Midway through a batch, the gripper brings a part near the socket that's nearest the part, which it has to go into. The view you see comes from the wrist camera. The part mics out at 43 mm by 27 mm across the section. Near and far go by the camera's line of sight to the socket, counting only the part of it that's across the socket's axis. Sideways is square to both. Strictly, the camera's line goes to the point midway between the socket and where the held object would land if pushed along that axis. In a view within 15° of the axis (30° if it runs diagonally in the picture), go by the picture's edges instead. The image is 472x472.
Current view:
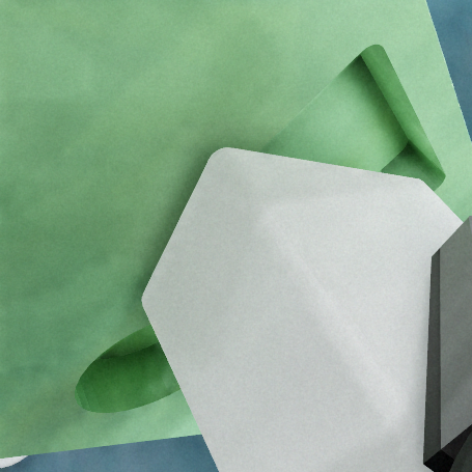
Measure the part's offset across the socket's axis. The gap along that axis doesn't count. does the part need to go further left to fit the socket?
no
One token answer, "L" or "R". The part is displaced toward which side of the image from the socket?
L
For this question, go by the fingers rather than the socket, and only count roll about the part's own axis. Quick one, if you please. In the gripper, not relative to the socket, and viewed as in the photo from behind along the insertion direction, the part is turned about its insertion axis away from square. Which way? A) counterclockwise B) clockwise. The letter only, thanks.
A
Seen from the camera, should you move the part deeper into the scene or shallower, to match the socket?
Deeper
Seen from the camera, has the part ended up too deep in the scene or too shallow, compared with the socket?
Too shallow
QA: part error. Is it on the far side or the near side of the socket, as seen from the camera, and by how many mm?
Near side, 5.6 mm
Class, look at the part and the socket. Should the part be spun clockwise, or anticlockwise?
clockwise
